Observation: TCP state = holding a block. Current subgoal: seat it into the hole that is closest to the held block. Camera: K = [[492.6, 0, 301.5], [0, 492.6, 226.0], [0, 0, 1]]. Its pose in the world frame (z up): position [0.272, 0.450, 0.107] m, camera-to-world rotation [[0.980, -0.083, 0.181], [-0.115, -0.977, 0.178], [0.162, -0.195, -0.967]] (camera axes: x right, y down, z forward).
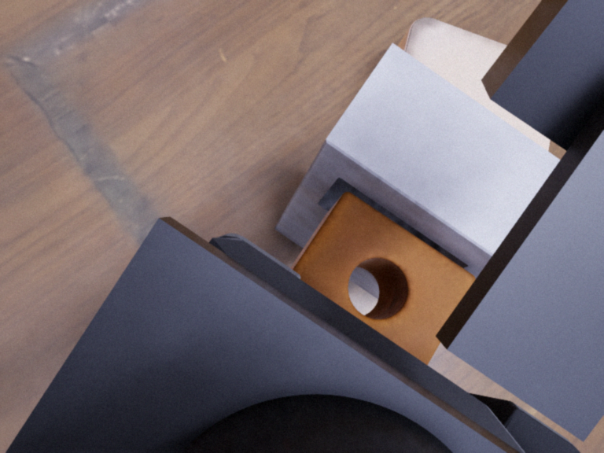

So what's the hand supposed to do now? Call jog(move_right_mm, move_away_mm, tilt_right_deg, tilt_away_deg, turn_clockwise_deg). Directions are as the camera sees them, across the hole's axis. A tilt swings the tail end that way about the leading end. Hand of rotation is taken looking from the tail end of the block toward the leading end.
jog(-5.0, 2.4, 1, -3, 2)

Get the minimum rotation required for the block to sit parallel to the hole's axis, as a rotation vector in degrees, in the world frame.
[-3, 2, 0]

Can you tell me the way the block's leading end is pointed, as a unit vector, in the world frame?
[0.64, 0.77, 0.06]

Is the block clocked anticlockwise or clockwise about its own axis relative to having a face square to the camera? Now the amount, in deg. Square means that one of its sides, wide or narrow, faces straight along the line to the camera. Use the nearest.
10° clockwise

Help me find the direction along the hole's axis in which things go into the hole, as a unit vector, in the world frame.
[0.64, 0.77, 0.00]

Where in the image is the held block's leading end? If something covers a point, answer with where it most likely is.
[396, 240]

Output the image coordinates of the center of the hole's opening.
[385, 232]

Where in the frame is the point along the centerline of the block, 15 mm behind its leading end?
[375, 273]

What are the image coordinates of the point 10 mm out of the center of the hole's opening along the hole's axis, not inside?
[372, 253]

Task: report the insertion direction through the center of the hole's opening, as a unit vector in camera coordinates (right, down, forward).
[0.54, -0.80, 0.25]

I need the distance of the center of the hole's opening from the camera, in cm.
19.2 cm

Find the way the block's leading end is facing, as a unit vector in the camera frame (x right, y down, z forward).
[0.55, -0.81, 0.19]

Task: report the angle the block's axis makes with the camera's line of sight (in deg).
74

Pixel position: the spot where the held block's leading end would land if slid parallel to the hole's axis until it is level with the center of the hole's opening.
[398, 236]

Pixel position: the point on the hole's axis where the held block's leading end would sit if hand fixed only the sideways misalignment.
[383, 235]
